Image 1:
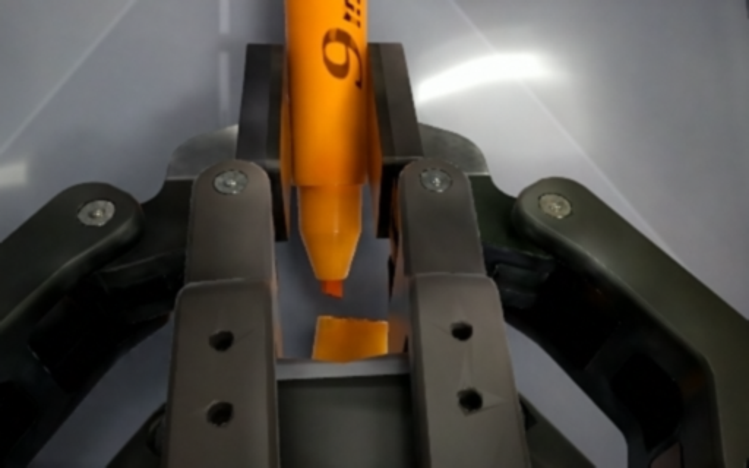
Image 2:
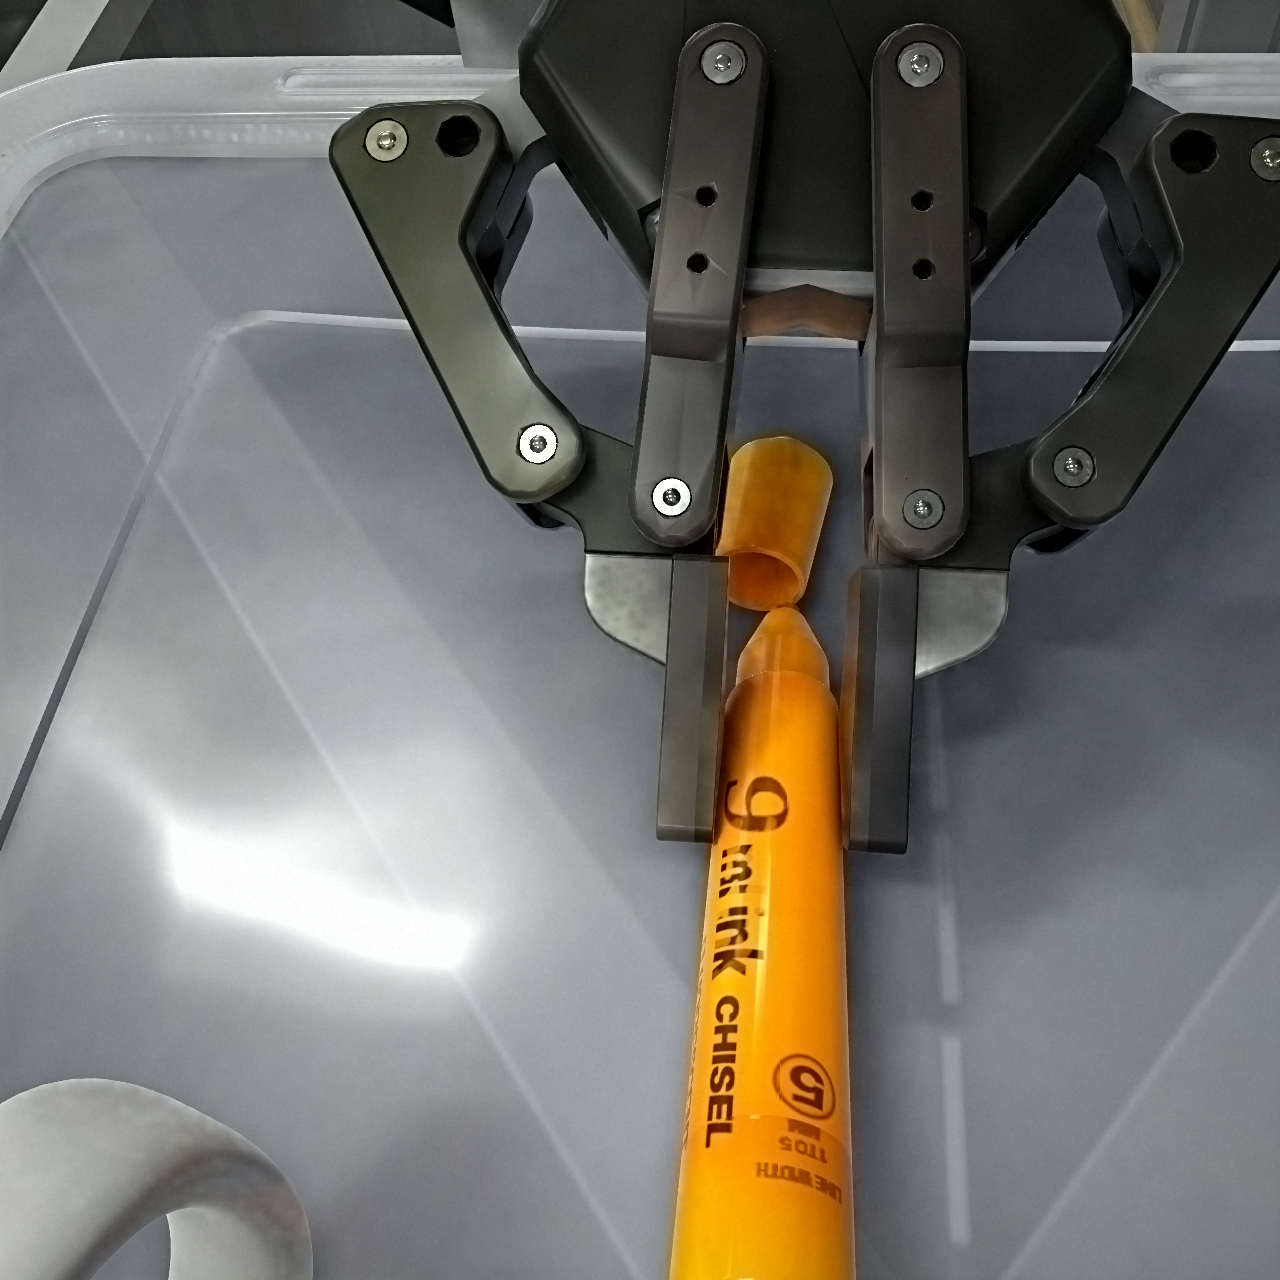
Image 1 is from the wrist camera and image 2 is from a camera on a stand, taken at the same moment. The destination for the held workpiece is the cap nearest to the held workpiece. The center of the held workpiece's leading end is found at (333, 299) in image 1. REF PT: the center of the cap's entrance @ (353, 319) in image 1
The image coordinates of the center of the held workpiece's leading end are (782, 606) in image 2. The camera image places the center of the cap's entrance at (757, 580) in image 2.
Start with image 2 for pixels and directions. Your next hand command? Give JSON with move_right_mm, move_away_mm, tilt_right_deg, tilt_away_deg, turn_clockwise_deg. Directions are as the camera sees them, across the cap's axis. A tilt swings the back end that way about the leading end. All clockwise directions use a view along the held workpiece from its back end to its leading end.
{"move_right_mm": -4.8, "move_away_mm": -0.2, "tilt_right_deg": -6, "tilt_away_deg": 13, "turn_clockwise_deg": 0}
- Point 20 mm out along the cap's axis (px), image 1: (361, 232)
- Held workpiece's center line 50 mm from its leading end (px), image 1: (329, 75)
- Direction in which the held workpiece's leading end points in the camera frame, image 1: [0.01, 0.99, 0.11]
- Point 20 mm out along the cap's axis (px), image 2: (736, 676)
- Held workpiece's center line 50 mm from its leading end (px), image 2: (774, 833)
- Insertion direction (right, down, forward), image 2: [0.22, -0.77, 0.60]
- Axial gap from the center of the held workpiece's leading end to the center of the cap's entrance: 4 mm
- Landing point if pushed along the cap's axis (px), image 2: (786, 587)
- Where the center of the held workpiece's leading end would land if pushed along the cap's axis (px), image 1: (332, 317)
